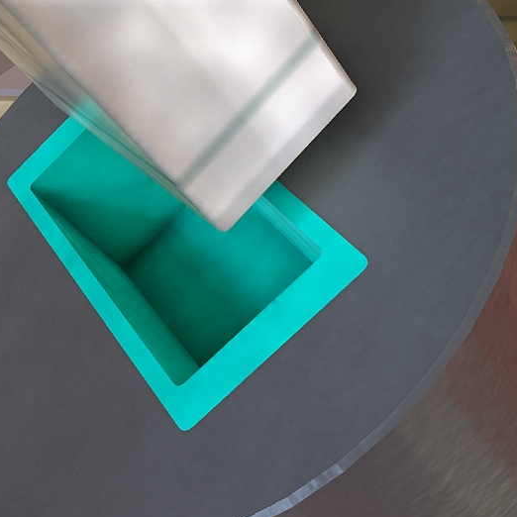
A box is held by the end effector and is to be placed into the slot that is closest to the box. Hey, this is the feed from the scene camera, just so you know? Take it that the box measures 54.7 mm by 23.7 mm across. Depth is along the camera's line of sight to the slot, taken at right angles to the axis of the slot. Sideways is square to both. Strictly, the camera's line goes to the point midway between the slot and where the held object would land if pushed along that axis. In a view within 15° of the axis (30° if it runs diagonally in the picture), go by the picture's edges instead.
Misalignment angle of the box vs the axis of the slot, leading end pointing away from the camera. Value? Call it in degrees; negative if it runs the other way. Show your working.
Leading end at (183, 99)
10 mm back along its center line: (143, 52)
If it were straight, that would be at (145, 54)
The difference has a component of 3.1 px further from the camera
At about 4.12 px/mm, that's 3.1 / 4.12 = 0.8 mm
Its back end leans asin(0.8 / 10) = 5° that way, so its leading end points nearer to the camera
So: -5
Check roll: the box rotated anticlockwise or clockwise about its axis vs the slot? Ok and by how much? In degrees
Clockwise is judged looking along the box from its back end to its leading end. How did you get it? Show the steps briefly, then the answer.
Across its leading end, its midline runs from (127, 160) to (239, 36)
Matched to the slot, that would run from (124, 157) to (243, 38)
So it's rolled about 5° anticlockwise
So: anticlockwise, 5°
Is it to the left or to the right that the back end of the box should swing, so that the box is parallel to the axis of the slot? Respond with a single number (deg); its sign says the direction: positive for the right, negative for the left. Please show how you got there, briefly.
Leading end at (183, 99)
10 mm back along its center line: (143, 52)
If it were straight, that would be at (145, 54)
The difference has a component of 0.3 px to the left
At about 7.47 px/mm, that's 0.3 / 7.47 = 0.0 mm
Its back end leans asin(0.0 / 10) = 0° that way
So: 0
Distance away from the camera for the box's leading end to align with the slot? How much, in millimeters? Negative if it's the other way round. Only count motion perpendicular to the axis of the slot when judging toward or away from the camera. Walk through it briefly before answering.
Leading end at (183, 99), slot at (153, 214)
Gap along the axis ≈ 9.5 mm
Pushed straight in, it lands at (215, 137)
Its miss has a component of 13.4 px further from the camera
Scale that way ≈ 4.33 px/mm
Offset = 13.4 / 4.33 = 3.1 mm
So: -3.1
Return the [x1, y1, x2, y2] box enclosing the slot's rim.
[28, 79, 325, 389]
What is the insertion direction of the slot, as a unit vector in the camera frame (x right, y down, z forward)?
[0.59, 0.46, 0.67]
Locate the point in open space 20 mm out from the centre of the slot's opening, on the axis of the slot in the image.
(75, 137)
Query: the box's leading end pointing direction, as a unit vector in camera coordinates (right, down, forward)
[0.62, 0.50, 0.61]
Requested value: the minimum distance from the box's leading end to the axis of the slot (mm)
14.9 mm
